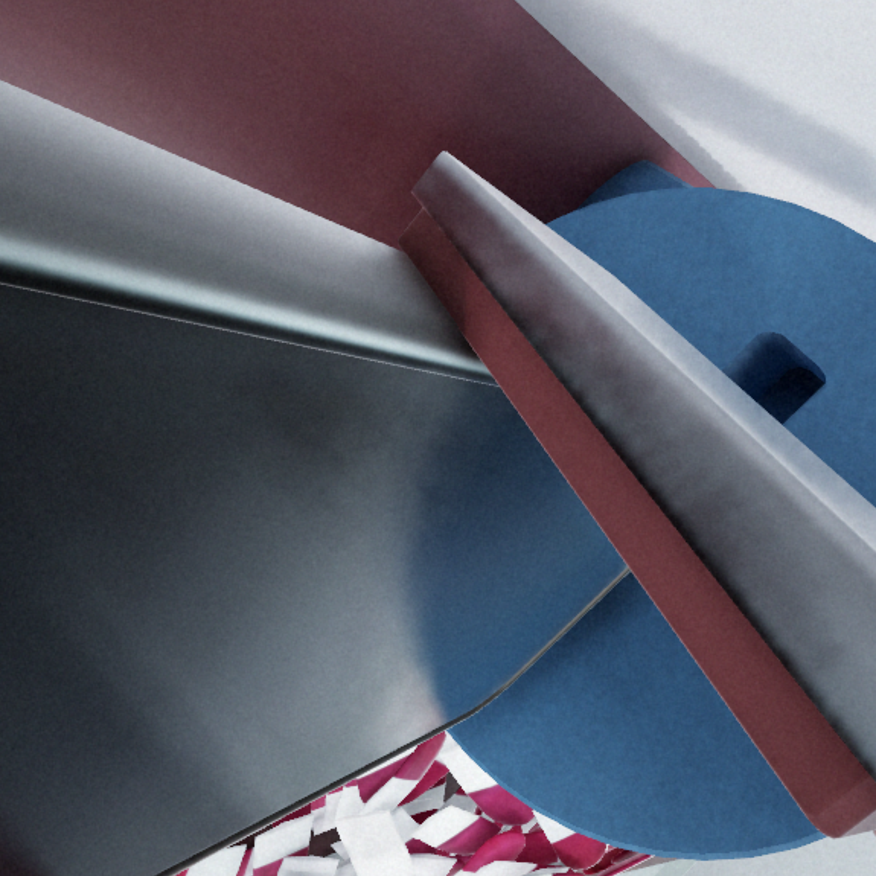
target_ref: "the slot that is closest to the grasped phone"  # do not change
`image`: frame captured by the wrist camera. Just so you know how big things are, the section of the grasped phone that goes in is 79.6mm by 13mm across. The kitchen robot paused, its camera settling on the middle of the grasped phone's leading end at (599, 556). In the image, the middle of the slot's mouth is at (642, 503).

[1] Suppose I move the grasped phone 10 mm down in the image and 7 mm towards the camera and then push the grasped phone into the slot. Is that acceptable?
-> Not yet. That move goes the wrong way. Tilt the grasped phone's rear end 4 degrees up in the image, pivoting on its leading end. Shift the grasped phone 10 mm up in the image and 7 mm towards the camera. Then slide it straight in.

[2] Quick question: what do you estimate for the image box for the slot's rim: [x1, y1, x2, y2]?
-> [480, 322, 831, 671]

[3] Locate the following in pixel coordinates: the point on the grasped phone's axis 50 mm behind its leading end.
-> (482, 585)

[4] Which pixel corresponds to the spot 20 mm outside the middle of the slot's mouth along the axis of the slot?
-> (607, 499)

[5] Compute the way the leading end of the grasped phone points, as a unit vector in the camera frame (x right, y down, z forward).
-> [0.45, 0.08, 0.89]

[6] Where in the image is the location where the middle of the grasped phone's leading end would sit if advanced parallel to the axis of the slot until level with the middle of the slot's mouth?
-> (605, 556)

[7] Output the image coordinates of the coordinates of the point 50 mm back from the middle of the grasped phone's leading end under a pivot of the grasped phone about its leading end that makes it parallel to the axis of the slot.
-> (477, 561)

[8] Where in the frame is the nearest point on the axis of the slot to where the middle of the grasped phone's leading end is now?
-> (637, 503)
